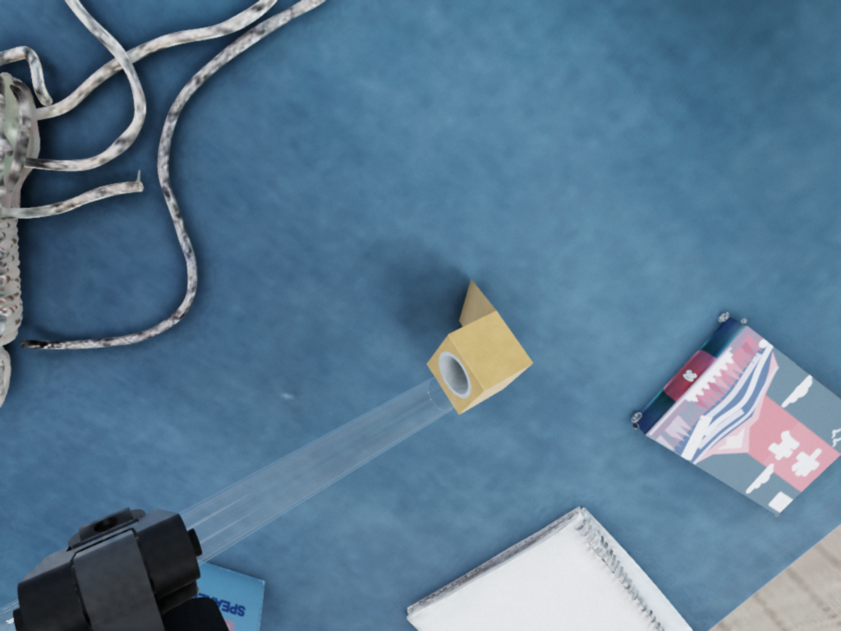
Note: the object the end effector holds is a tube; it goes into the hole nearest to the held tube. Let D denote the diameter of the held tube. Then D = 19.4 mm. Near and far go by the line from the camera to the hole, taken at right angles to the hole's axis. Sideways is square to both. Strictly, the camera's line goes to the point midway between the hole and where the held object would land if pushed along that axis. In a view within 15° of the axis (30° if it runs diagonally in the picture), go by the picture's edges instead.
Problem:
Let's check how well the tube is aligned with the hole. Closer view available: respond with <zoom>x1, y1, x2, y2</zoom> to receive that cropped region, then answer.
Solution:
<zoom>300, 290, 510, 500</zoom>
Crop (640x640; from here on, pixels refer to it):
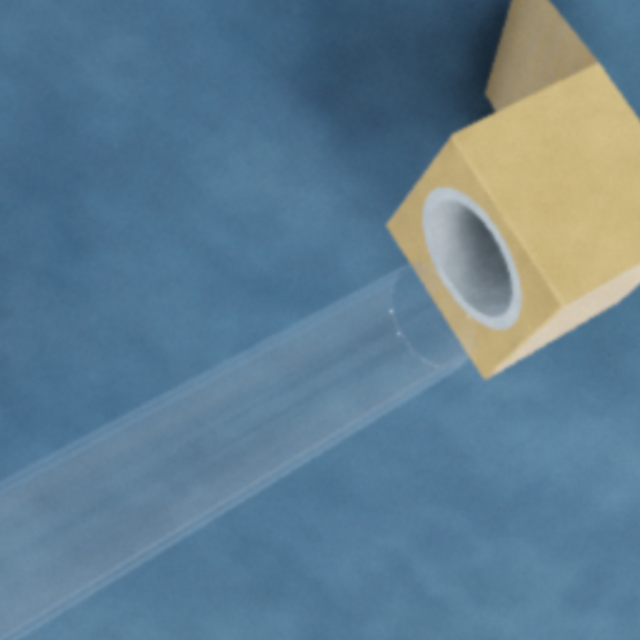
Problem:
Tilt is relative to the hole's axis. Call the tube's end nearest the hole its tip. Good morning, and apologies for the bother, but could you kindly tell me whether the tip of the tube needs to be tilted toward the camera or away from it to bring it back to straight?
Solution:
Toward
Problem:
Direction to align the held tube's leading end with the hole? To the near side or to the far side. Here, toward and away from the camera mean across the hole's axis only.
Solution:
near side
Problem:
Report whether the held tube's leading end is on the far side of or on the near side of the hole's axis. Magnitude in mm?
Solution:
far side, 13.1 mm
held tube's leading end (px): [432, 316]
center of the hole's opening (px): [470, 258]
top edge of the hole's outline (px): [439, 202]
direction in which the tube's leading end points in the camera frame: [0.69, -0.28, 0.66]
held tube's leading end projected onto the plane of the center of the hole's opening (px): [453, 304]
